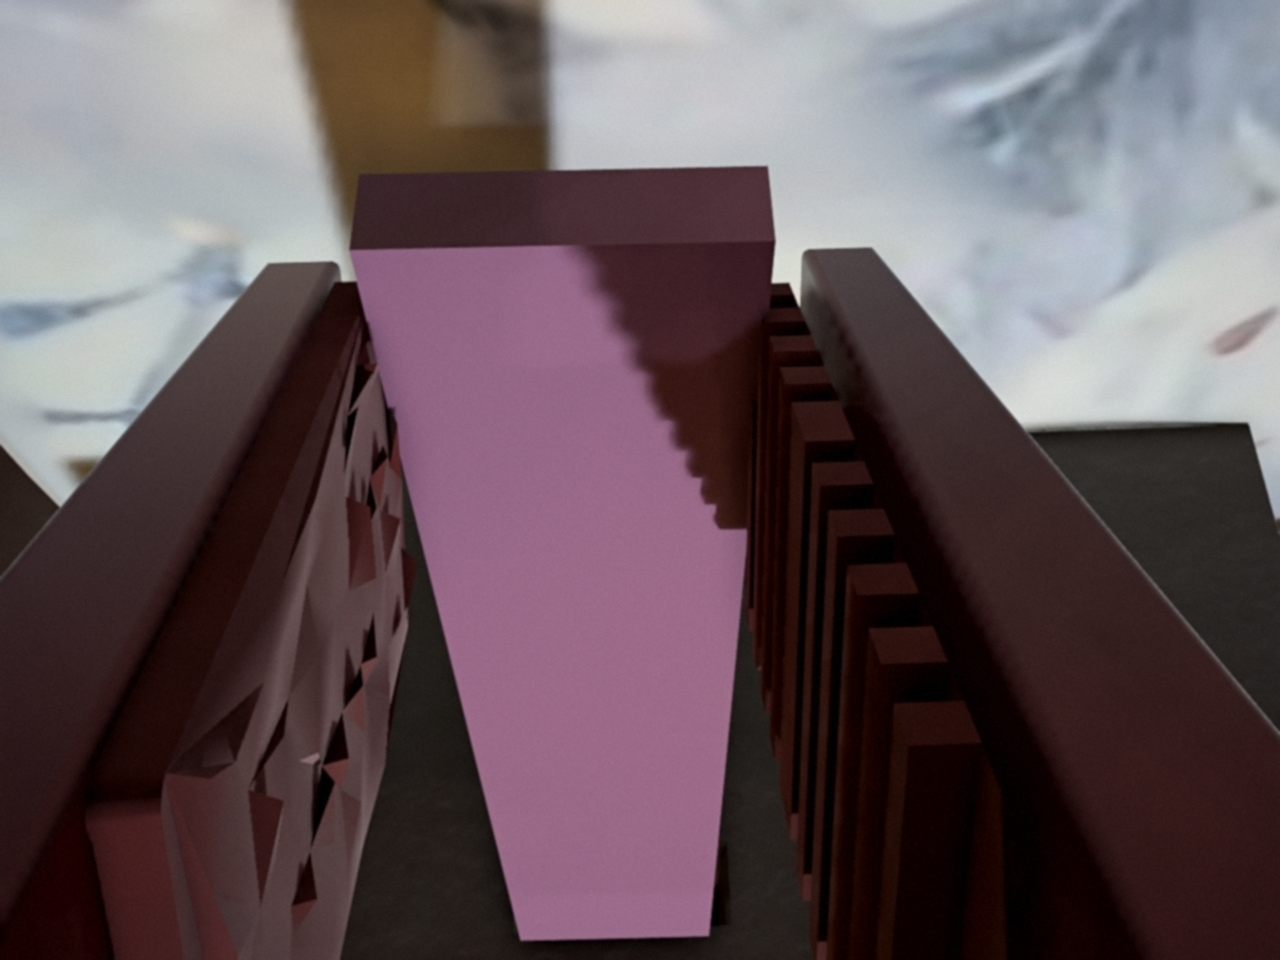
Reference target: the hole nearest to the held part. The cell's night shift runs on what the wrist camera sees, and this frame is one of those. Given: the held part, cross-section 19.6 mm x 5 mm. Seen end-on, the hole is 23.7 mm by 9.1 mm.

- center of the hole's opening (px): (621, 886)
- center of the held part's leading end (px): (614, 914)
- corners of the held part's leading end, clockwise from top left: (521, 893), (706, 888), (708, 935), (520, 940)
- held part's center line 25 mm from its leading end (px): (608, 824)
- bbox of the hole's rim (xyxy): [514, 841, 732, 933]
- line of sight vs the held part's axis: 18°
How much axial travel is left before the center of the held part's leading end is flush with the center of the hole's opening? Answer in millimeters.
Unclear from nearly end-on: probably 0 to 14 mm. A look from the side would settle it.
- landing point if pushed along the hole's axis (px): (615, 924)
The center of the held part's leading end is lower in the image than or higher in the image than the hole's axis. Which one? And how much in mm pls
4 mm lower
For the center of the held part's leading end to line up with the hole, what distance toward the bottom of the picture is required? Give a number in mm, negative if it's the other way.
-4
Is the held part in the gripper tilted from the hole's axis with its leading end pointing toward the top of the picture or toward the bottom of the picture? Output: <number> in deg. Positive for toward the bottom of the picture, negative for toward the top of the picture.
7
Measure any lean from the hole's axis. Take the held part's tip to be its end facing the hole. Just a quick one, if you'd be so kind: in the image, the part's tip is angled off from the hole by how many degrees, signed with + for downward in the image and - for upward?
+7°
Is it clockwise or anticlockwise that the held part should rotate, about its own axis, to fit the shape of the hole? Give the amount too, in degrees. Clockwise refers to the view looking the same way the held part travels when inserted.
1° anticlockwise
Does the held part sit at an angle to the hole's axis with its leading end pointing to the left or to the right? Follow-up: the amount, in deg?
1° right
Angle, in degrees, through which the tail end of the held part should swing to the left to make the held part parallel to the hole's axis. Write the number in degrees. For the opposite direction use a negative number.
-1
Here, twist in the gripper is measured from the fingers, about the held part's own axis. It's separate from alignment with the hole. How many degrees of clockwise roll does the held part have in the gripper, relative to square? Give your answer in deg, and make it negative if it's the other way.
1
